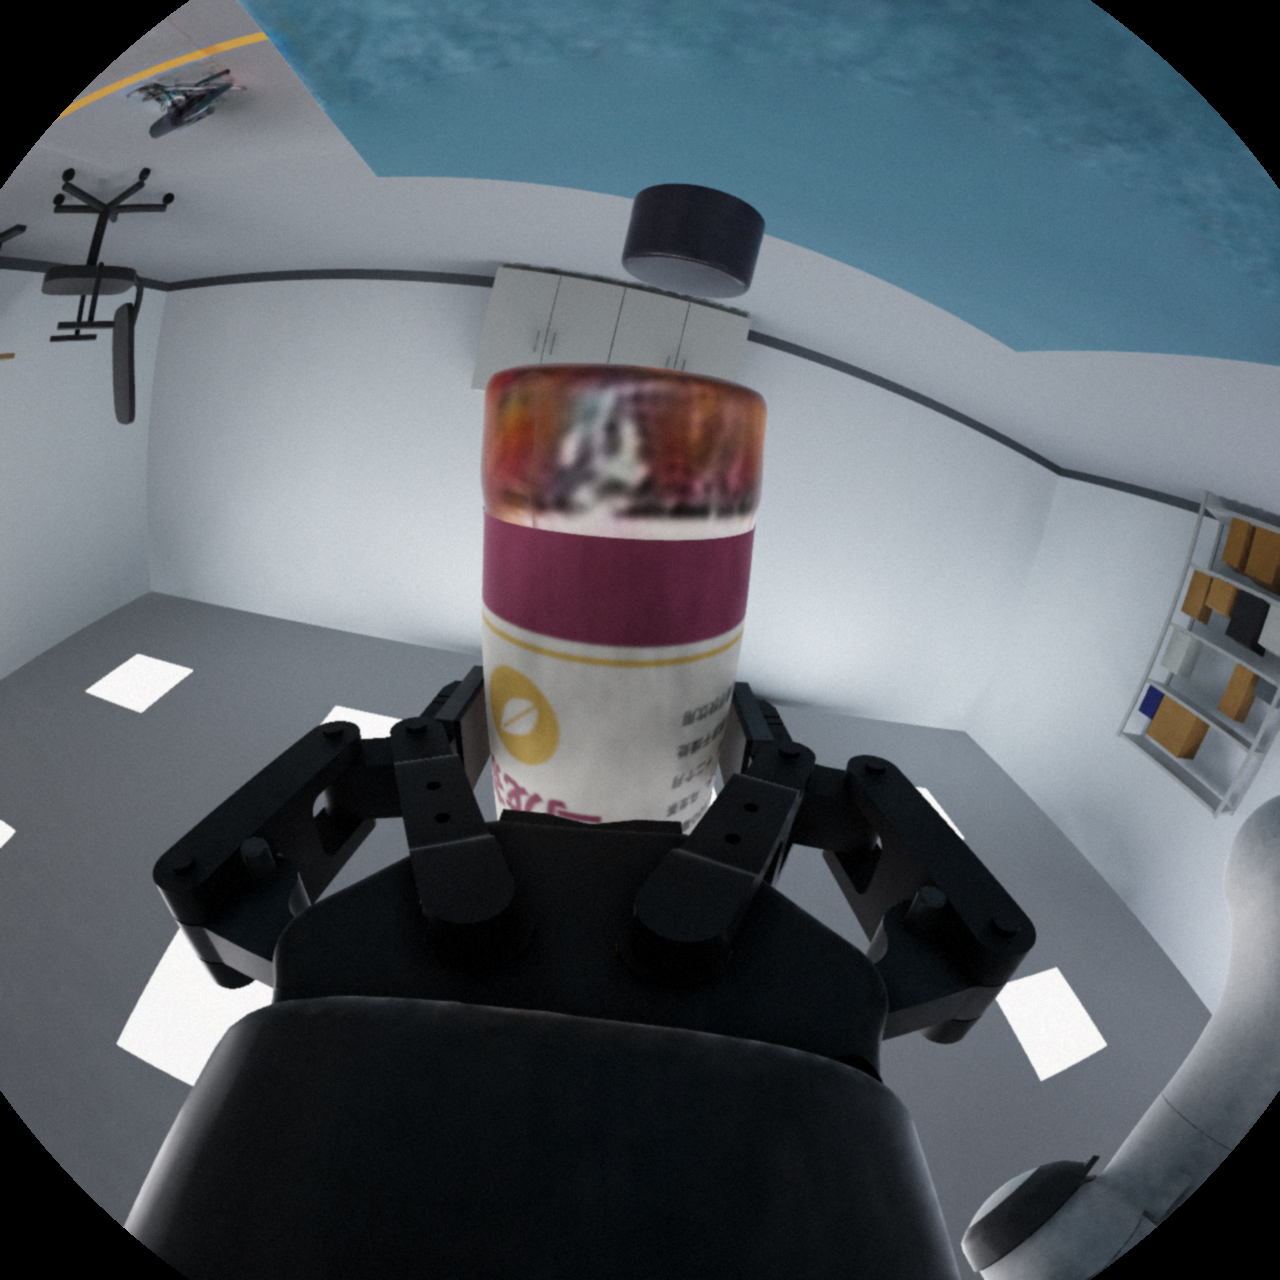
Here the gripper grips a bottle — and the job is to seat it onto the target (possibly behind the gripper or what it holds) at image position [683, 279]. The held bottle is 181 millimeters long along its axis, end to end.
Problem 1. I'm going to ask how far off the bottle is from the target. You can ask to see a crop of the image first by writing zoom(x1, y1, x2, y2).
zoom(250, 170, 900, 820)
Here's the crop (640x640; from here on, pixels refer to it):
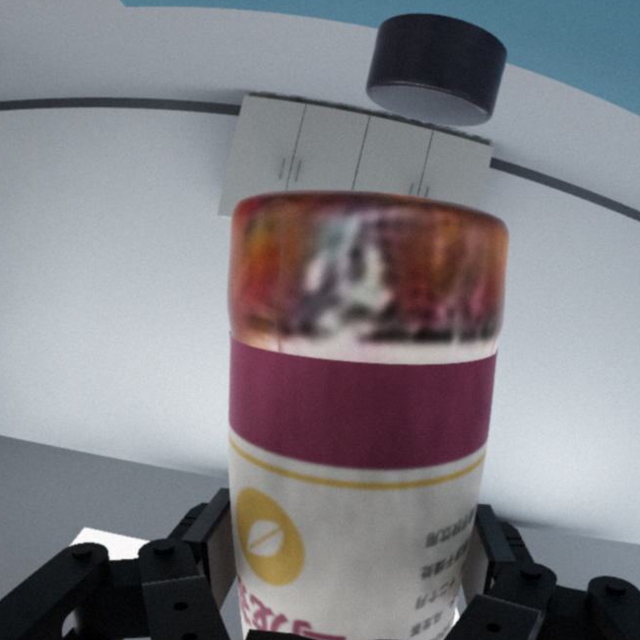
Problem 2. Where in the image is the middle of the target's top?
(427, 108)
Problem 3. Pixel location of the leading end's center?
(371, 200)
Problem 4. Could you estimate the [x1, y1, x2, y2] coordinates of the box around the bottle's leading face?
[241, 185, 498, 214]
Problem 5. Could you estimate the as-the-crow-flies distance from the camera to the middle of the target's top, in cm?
13.3 cm
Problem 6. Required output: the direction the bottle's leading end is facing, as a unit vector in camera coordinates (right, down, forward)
[0.08, -0.91, -0.40]
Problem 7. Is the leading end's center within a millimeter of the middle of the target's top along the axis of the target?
No
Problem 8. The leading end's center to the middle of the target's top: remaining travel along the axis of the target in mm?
25.8 mm
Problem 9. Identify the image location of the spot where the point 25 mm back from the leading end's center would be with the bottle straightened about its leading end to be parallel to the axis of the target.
(348, 304)
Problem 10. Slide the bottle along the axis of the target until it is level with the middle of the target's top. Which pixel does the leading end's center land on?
(396, 98)
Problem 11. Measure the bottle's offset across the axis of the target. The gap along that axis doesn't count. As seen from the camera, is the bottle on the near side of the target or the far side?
near
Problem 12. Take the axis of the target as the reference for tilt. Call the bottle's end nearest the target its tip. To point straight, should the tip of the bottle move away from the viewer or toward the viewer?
away
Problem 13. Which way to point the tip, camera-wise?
Away from the camera.
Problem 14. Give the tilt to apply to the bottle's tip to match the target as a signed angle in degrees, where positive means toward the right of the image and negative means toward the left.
+8.1°
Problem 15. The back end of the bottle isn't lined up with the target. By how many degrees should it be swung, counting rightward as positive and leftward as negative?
-8.1°
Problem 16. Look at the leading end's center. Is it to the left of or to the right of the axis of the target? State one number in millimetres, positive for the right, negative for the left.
-7.5
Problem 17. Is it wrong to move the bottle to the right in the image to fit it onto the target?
No
